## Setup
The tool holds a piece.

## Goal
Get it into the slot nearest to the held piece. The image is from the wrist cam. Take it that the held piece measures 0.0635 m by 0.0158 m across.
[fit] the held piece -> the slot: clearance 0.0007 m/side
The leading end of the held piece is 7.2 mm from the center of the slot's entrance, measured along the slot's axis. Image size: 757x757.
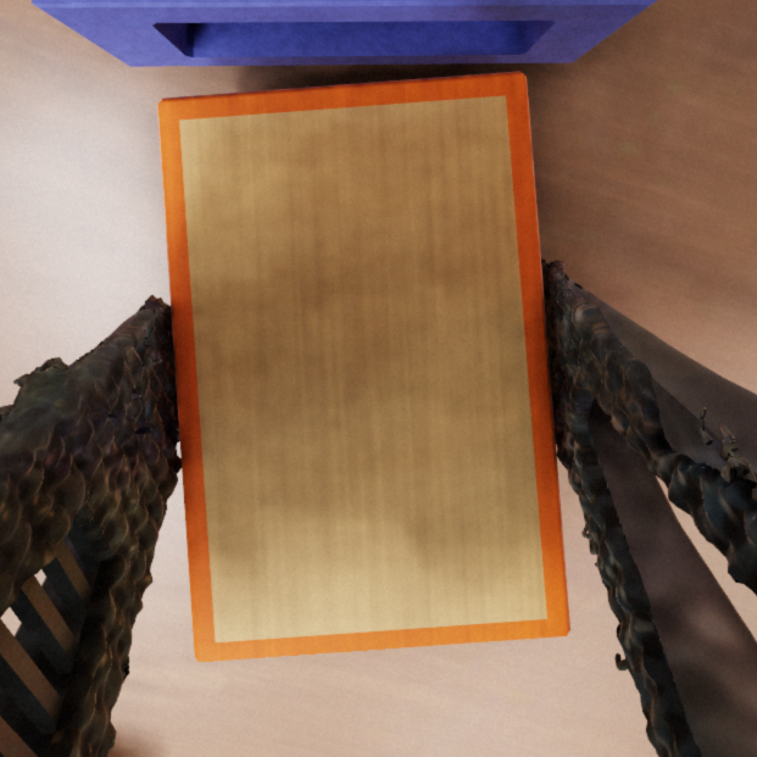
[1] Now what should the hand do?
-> Swing the piece's tail end 4° to the left and 8° toward the viewer, pivoting on its leading end. Roll it 2° clockwise, as seen from its tail end. Shift the piece 2.4 mm to the right and 5.9 mm toward the viewer. Then guide it straight in.

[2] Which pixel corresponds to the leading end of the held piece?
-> x=343, y=88

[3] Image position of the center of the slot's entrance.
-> x=356, y=40

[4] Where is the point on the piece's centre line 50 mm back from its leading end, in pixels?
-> x=363, y=359

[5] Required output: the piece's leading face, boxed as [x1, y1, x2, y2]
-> [153, 69, 527, 104]

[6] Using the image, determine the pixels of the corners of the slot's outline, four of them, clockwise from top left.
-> x=149, y=23, x=557, y=20, x=523, y=54, x=187, y=57

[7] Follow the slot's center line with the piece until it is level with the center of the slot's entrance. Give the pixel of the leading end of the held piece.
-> x=343, y=51

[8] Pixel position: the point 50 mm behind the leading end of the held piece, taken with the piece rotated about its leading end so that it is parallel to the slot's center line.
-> x=345, y=377

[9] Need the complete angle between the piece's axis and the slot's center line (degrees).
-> 9°
